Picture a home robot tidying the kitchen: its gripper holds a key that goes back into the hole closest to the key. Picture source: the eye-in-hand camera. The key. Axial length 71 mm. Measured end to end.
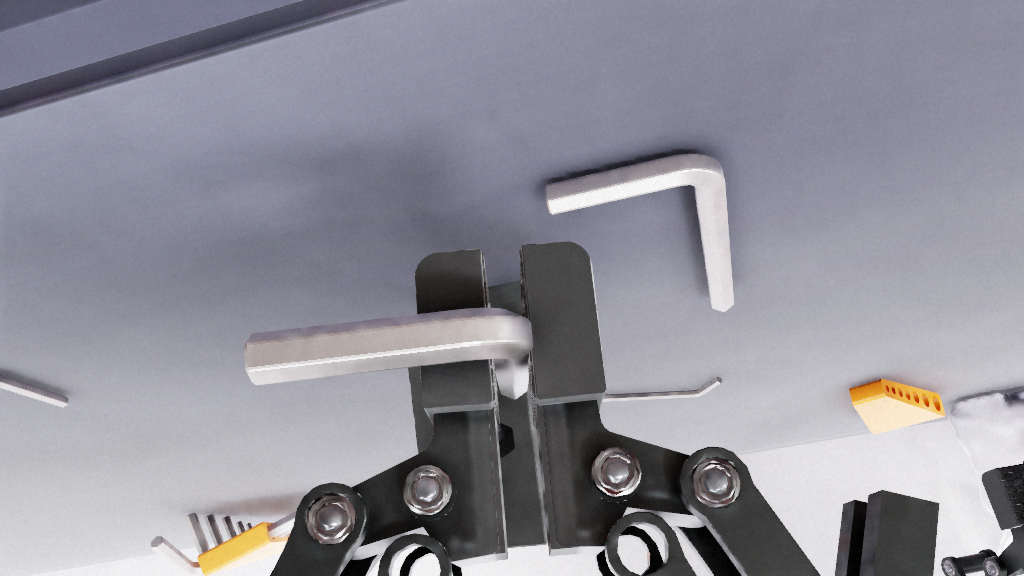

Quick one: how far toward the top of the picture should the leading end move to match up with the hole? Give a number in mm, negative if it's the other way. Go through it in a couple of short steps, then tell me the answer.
Leading end at (513, 384), hole at (495, 440)
Gap along the axis ≈ 0.8 mm
Pushed straight in, it lands at (514, 384)
Its miss has a component of 56.1 px toward the top of the picture
Scale that way ≈ 5.65 px/mm
Offset = 56.1 / 5.65 = 9.9 mm
Final answer: -9.9
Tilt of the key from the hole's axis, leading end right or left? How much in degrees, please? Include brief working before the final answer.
Leading end at (513, 384)
50 mm back along its center line: (511, 351)
If it were straight, that would be at (436, 404)
The difference has a component of 71.8 px right
At about 7.91 px/mm, that's 71.8 / 7.91 = 9.1 mm
Its rear end leans asin(9.1 / 50) = 10° that way, so its leading end points left
Final answer: Left, 10°
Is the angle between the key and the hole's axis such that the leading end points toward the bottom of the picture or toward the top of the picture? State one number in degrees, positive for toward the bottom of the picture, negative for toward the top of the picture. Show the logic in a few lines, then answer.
Leading end at (513, 384)
50 mm back along its center line: (511, 351)
If it were straight, that would be at (436, 404)
The difference has a component of 53.6 px toward the top of the picture
At about 8.15 px/mm, that's 53.6 / 8.15 = 6.6 mm
Its rear end leans asin(6.6 / 50) = 8° that way, so its leading end points toward the bottom of the picture
Final answer: 8
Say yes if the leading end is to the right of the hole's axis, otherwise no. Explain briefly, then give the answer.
Leading end at (513, 384), hole at (495, 440)
Gap along the axis ≈ 0.8 mm
Pushed straight in, it lands at (514, 384)
Its miss has a component of 18.1 px right
Scale that way ≈ 5.51 px/mm
Offset = 18.1 / 5.51 = 3.3 mm
Final answer: Yes
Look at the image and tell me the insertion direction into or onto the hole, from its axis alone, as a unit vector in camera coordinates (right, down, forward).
[0.19, 0.05, 0.98]
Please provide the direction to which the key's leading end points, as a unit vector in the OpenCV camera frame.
[0.01, 0.19, 0.98]
